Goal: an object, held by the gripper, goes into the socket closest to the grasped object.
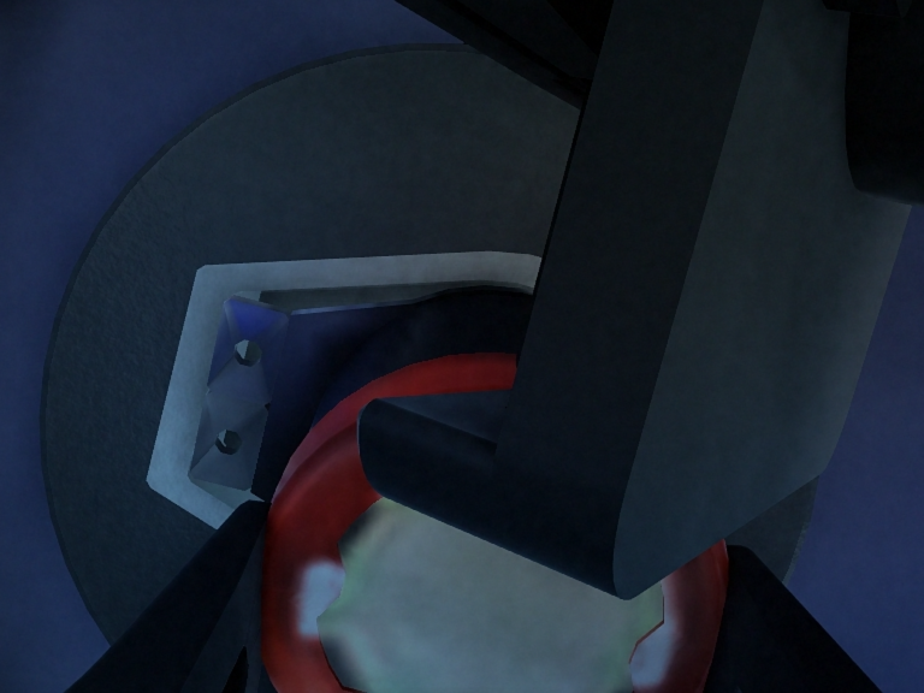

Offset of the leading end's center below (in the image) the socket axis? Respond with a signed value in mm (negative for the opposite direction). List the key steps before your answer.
Leading end at (435, 442), socket at (431, 446)
Gap along the axis ≈ 9.2 mm
Pushed straight in, it lands at (436, 428)
Its miss has a component of 17.7 px up in the image
Scale that way ≈ 6.43 px/mm
Offset = 17.7 / 6.43 = 2.8 mm
Answer: -2.8

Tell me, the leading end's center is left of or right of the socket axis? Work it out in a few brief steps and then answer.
Leading end at (435, 442), socket at (431, 446)
Gap along the axis ≈ 9.2 mm
Pushed straight in, it lands at (436, 428)
Its miss has a component of 5.0 px right
Scale that way ≈ 6.56 px/mm
Offset = 5.0 / 6.56 = 0.8 mm
Answer: right

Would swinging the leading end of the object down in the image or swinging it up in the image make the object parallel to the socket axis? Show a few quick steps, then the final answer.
Leading end at (435, 442)
30 mm back along its center line: (426, 558)
If it were straight, that would be at (429, 501)
The difference has a component of 58.5 px down in the image
At about 8.55 px/mm, that's 58.5 / 8.55 = 6.8 mm
Its tail end leans asin(6.8 / 30) = 13° that way, so its leading end points up in the image
Answer: down

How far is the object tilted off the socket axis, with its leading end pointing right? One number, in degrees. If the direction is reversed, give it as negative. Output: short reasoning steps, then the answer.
Leading end at (435, 442)
30 mm back along its center line: (426, 558)
If it were straight, that would be at (429, 501)
The difference has a component of 4.3 px left
At about 8.83 px/mm, that's 4.3 / 8.83 = 0.5 mm
Its tail end leans asin(0.5 / 30) = 1° that way, so its leading end points right
Answer: +1
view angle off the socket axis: 13 degrees
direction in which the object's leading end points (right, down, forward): [0.01, -0.35, 0.94]
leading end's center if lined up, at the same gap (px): (430, 461)
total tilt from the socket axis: 13 degrees
